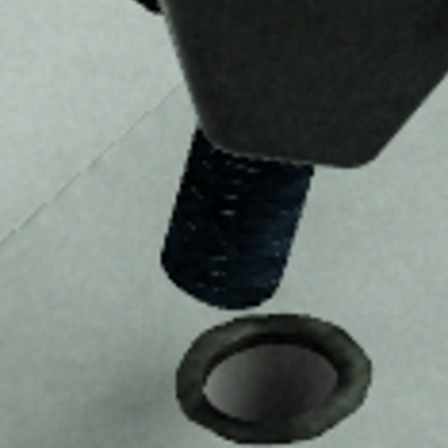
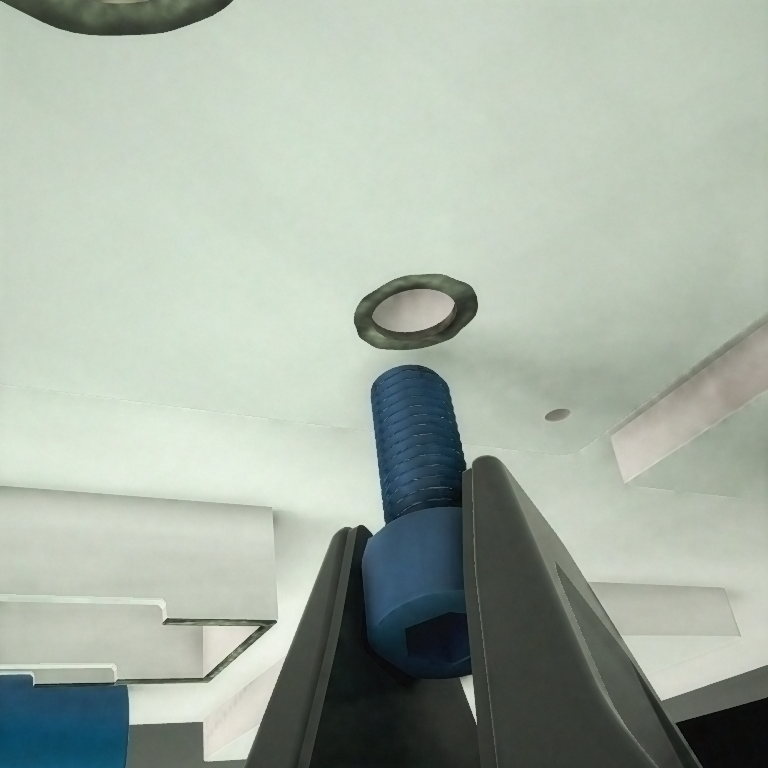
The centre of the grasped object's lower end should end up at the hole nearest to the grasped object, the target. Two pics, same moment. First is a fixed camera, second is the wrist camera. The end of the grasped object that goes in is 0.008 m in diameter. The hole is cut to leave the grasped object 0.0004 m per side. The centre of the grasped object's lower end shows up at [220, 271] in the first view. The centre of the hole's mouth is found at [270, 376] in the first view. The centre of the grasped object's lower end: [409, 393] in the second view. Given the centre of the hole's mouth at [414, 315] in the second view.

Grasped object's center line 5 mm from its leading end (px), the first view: [236, 215]
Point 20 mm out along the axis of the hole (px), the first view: [242, 139]
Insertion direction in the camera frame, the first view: [0.11, 0.77, 0.63]
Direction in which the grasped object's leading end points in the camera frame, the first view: [-0.19, 0.74, 0.65]
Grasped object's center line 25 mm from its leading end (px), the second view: [444, 602]
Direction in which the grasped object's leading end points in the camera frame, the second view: [-0.09, -0.65, 0.75]
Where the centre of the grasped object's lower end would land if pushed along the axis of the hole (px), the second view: [399, 333]
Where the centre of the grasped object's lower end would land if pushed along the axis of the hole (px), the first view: [230, 359]

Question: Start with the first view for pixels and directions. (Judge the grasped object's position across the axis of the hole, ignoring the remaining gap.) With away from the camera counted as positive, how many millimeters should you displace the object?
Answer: -2 mm

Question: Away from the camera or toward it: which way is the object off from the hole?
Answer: away

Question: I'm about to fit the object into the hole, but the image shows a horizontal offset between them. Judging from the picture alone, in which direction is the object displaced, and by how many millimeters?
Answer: Left, 2 mm.

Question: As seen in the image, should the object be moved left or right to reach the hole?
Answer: Right

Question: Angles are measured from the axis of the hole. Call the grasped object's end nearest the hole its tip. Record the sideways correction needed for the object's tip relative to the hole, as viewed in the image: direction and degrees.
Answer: Right, 17°

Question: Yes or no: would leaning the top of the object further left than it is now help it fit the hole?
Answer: yes

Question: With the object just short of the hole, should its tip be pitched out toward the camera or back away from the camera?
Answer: Out toward the camera

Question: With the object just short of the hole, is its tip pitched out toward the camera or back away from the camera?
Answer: Back away from the camera
